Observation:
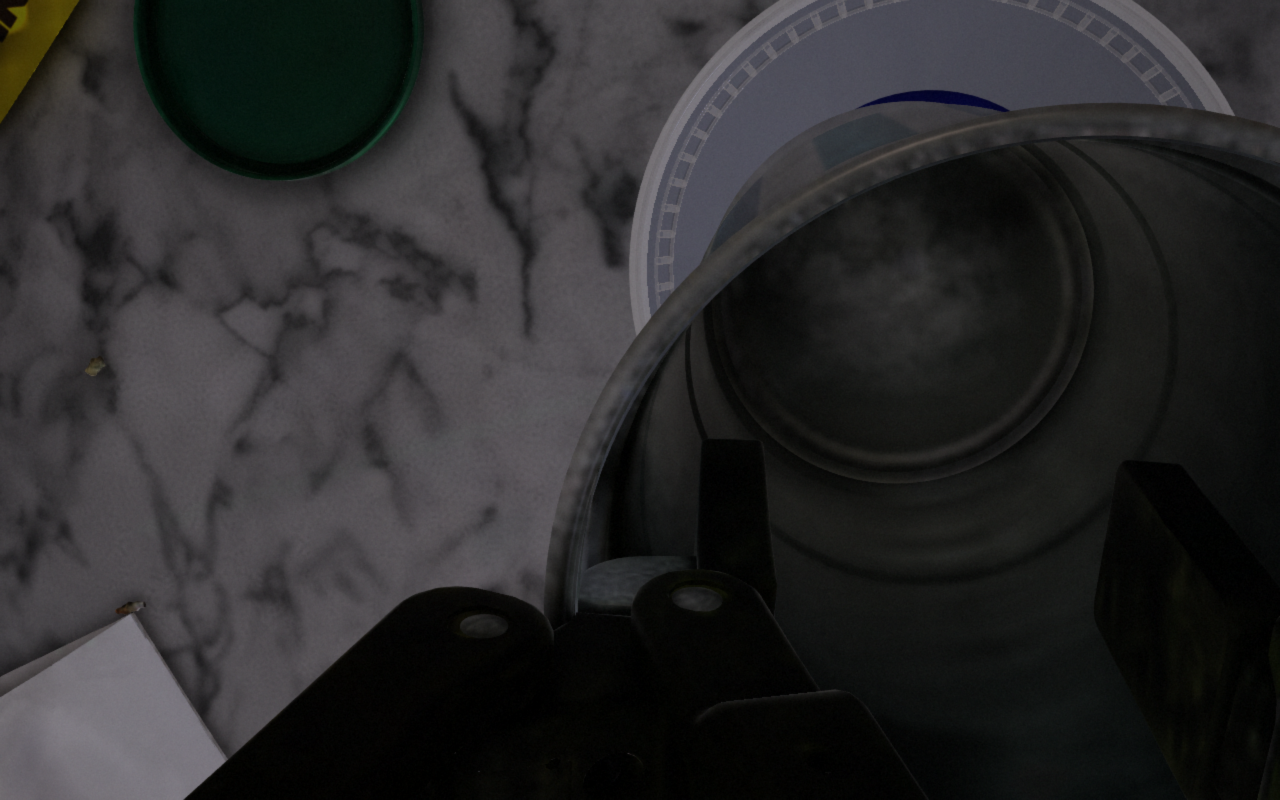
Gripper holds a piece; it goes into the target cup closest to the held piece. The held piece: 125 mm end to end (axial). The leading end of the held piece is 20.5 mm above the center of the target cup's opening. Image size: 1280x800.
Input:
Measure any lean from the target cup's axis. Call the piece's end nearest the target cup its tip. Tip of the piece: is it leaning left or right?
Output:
Left.

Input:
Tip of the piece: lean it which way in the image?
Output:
Right

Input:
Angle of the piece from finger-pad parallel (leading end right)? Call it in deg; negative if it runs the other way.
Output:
1

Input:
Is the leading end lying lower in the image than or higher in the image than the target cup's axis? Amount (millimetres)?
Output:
Lower, 4 mm

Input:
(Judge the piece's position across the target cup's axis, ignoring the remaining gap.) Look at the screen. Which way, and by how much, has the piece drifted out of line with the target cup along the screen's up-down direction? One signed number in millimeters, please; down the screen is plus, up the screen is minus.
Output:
+4 mm

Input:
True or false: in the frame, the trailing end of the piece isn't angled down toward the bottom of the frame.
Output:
False

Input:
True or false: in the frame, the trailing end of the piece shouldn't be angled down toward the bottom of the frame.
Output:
True
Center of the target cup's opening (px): (938, 270)
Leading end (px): (900, 299)
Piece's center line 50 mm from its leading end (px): (946, 393)
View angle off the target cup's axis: 3°
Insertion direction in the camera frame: [0.17, -0.13, 0.98]
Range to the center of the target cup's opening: 27.2 cm
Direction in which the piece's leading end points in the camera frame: [0.04, -0.33, 0.94]
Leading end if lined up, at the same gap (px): (942, 275)
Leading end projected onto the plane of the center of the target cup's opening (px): (899, 292)
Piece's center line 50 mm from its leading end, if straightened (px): (902, 321)
